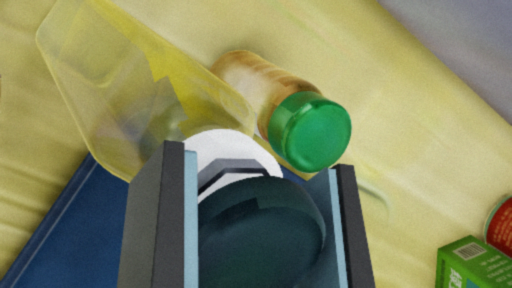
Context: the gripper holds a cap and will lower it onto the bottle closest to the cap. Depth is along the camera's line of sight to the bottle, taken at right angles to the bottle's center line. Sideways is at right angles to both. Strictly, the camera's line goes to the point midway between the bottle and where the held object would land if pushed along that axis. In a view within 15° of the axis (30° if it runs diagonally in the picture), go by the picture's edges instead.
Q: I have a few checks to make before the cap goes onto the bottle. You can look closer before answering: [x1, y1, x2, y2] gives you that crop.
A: [50, 38, 300, 288]
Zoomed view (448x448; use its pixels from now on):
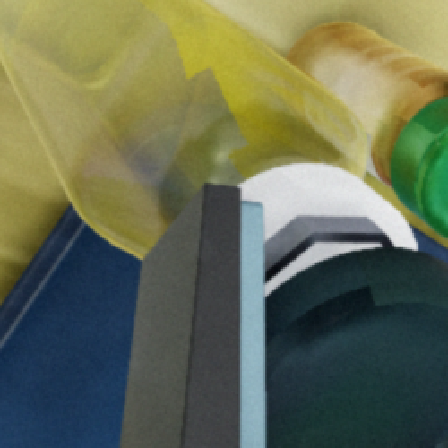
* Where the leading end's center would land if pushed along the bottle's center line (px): [331, 321]
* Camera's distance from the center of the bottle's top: 13.2 cm

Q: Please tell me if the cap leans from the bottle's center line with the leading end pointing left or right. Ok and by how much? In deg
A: Right, 11.8 degrees
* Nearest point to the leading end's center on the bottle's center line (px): [353, 346]

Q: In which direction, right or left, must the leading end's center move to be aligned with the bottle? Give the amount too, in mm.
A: 0 mm
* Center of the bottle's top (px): [331, 320]

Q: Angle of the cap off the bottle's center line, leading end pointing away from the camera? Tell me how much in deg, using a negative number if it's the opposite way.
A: -3.0

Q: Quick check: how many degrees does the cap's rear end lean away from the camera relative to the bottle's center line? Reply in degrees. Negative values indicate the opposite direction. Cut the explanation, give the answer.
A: 3.0

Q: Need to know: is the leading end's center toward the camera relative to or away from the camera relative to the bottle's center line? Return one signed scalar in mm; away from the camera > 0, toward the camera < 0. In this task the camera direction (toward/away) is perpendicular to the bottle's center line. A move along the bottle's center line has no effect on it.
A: 0
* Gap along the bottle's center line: 7 mm
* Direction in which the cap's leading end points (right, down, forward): [-0.29, -0.52, 0.80]
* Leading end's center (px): [353, 347]
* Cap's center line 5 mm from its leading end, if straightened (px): [370, 368]
